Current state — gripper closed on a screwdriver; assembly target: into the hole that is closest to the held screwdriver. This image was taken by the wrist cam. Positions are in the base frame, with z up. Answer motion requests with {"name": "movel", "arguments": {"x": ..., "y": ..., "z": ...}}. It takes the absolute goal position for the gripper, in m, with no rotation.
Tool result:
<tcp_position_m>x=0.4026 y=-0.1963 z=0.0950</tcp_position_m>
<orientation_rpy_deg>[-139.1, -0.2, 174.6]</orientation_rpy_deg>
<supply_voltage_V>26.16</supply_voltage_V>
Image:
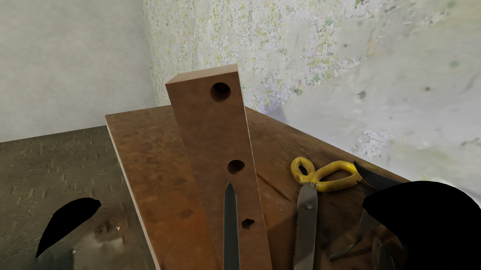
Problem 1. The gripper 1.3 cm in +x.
{"name": "movel", "arguments": {"x": 0.4156, "y": -0.1963, "z": 0.0950}}
